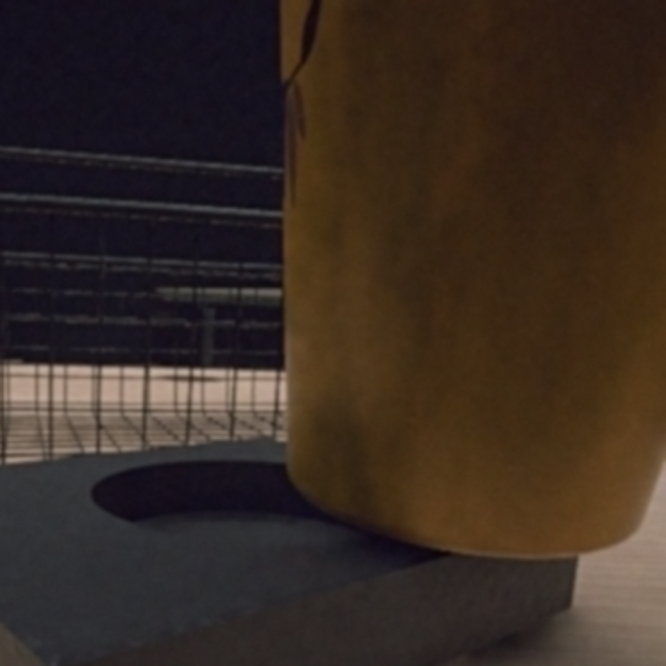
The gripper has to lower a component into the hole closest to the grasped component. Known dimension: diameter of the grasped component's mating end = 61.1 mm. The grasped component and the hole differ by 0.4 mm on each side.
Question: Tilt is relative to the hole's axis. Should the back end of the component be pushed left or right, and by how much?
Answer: Left, 2°
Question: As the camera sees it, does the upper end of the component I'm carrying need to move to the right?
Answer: No
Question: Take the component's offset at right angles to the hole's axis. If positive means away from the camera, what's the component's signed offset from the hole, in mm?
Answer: -4.3 mm
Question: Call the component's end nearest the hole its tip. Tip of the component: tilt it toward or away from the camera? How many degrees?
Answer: Toward, 4°
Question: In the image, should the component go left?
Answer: Yes
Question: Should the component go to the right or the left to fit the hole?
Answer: It should go to the left.
